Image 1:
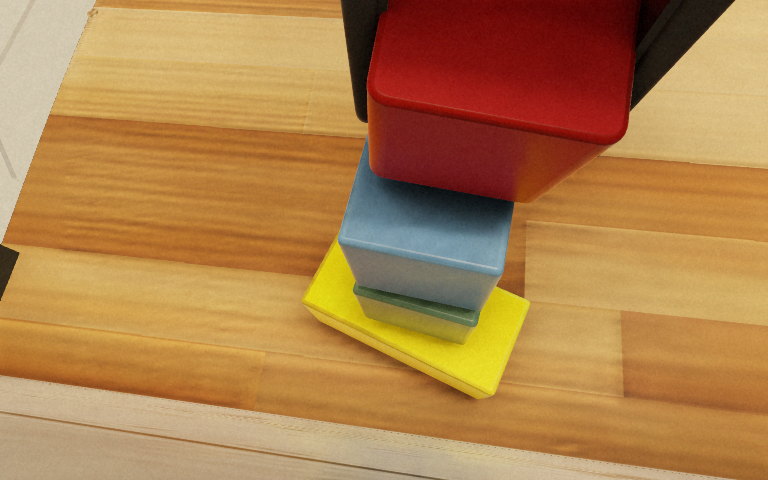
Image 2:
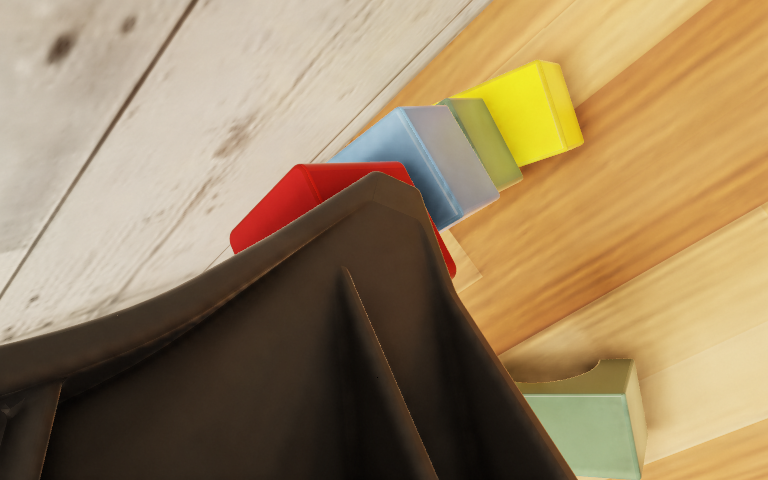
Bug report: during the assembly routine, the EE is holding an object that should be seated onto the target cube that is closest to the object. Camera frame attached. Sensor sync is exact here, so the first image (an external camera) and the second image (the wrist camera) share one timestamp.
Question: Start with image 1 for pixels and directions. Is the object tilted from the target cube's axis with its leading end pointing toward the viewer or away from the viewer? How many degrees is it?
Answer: Away, 11°
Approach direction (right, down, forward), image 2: [0.48, -0.22, 0.85]
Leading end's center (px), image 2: (387, 245)
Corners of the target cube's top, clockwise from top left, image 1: (374, 102), (527, 126), (504, 275), (335, 242)
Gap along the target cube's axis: 5.9 mm
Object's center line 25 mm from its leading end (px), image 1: (503, 25)
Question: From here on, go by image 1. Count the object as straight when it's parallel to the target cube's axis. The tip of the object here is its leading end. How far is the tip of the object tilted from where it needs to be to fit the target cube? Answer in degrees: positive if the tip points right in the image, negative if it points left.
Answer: -7°
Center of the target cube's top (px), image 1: (434, 182)
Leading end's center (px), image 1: (465, 111)
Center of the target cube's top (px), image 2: (383, 192)
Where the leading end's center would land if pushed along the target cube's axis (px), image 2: (398, 240)
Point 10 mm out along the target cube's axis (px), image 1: (436, 153)
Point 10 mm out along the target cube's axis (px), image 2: (362, 198)
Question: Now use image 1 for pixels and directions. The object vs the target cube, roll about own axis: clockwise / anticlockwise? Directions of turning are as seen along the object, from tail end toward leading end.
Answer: Anticlockwise
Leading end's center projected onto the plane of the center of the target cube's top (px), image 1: (462, 130)
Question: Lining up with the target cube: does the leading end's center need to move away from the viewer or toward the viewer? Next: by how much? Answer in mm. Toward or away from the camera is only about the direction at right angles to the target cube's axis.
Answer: Toward, 11.3 mm
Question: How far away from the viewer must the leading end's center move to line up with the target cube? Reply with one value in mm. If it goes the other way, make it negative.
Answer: -11.3
